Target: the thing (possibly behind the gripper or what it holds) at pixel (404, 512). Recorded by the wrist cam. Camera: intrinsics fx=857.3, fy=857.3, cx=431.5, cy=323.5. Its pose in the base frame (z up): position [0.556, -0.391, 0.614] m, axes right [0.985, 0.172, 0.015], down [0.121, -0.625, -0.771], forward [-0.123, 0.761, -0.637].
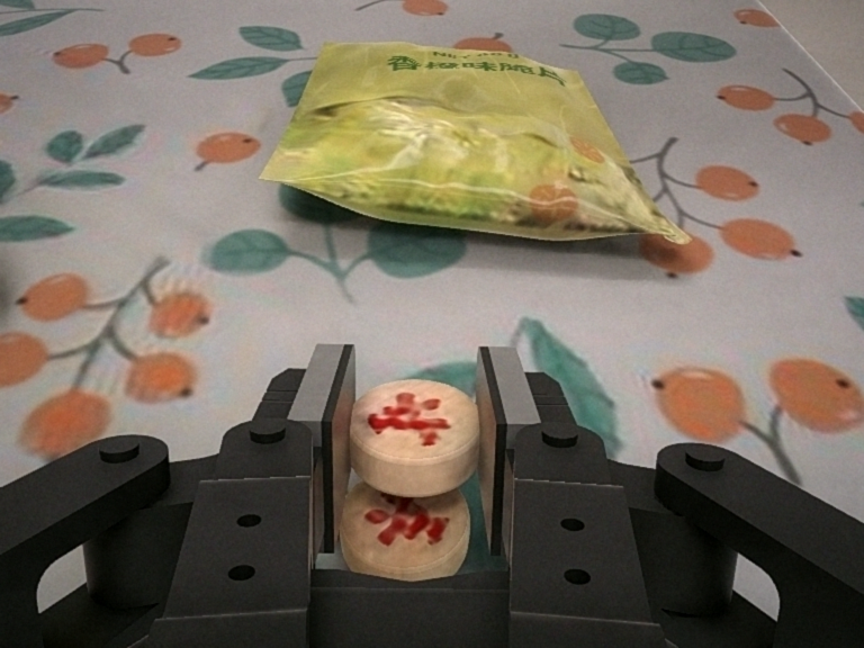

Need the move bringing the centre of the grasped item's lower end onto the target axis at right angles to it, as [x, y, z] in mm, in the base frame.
[-0.8, -5.8, 0.0]
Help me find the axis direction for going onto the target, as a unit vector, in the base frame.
[0.00, 0.00, -1.00]
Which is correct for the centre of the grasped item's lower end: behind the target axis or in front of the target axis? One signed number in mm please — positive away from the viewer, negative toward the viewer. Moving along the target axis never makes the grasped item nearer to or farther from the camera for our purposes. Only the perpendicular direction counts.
+5.5
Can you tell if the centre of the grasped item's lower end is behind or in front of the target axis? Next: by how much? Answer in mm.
behind, 5.5 mm
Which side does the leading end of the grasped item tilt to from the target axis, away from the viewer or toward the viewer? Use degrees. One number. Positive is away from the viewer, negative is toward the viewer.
-9
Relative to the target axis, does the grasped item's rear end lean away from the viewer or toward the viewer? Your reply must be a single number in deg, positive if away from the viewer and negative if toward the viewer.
+9
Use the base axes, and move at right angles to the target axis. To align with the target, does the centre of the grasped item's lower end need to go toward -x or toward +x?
-x
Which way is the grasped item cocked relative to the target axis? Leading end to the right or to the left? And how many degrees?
0°
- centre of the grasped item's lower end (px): (414, 455)
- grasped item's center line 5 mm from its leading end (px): (415, 434)
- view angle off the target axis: 38°
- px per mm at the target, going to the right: 5.3
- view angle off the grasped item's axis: 51°
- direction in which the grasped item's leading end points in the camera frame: [-0.02, 0.86, 0.51]
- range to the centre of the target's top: 16.6 cm
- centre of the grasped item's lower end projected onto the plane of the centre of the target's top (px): (414, 489)
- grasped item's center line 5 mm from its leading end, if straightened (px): (414, 437)
